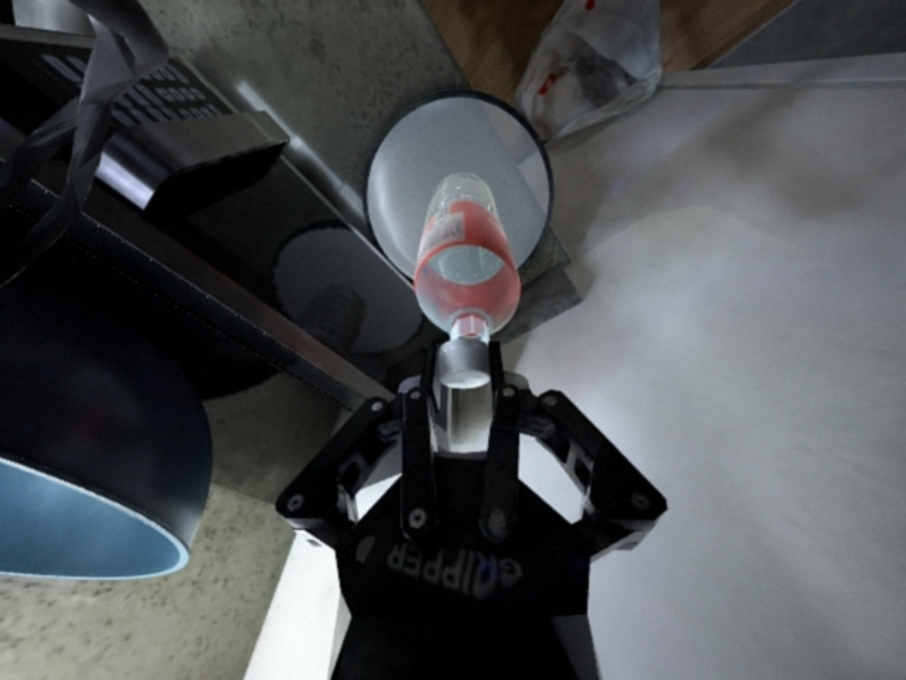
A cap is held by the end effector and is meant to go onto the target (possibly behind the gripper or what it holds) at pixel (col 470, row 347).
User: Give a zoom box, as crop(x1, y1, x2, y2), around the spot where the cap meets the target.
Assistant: crop(390, 270, 540, 420)
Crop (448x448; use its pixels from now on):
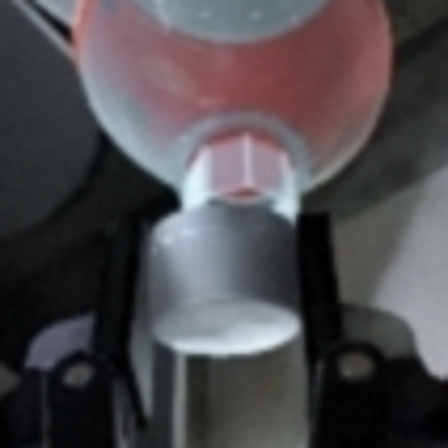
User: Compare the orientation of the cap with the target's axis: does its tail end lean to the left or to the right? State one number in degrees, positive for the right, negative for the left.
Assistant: 1
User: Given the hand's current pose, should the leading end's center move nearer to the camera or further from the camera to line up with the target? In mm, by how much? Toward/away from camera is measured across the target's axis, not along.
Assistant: 3 mm further
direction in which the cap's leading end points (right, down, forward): [-0.02, -0.88, 0.48]
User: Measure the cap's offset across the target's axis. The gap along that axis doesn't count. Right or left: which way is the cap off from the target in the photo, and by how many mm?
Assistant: Left, 4 mm
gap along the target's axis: 6 mm
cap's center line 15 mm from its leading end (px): (226, 306)
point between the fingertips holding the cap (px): (222, 250)
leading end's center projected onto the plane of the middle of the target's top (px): (223, 220)
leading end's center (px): (223, 238)
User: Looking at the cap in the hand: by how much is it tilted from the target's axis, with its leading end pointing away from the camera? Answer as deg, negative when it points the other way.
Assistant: -21
